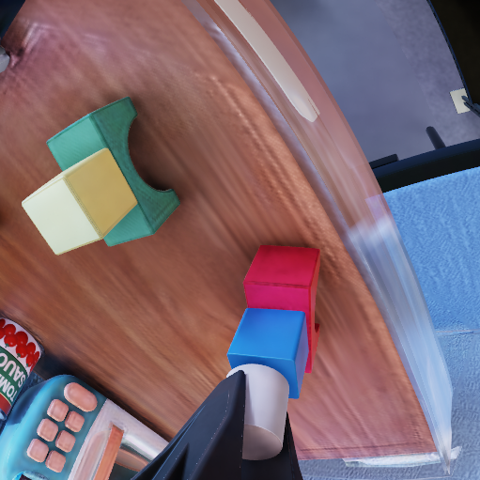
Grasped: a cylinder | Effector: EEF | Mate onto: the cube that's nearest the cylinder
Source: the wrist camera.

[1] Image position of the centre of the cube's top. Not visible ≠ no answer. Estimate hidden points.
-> (264, 377)

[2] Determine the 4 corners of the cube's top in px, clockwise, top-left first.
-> (225, 353), (294, 360), (299, 400), (239, 392)

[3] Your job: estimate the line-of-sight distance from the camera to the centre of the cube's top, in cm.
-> 16.0 cm

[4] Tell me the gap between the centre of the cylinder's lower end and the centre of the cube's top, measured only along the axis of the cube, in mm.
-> 3.1 mm

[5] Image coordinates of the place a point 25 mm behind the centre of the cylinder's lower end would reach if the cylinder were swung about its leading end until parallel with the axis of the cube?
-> (242, 434)

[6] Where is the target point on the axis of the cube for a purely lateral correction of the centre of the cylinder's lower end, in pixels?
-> (262, 383)

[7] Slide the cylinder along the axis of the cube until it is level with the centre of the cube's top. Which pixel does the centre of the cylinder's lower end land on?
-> (259, 379)

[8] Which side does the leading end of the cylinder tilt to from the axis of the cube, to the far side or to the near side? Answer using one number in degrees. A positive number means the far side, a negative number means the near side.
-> 6

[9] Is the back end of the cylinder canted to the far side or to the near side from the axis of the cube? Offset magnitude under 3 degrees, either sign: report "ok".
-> near side

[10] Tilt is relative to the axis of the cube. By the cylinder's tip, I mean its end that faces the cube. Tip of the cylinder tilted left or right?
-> Left

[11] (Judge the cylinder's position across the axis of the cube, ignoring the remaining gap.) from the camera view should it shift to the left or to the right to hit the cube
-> to the right

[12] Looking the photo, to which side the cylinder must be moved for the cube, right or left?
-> Right

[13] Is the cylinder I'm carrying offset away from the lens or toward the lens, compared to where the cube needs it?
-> It's offset away from the lens.

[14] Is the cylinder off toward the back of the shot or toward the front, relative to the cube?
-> Toward the back
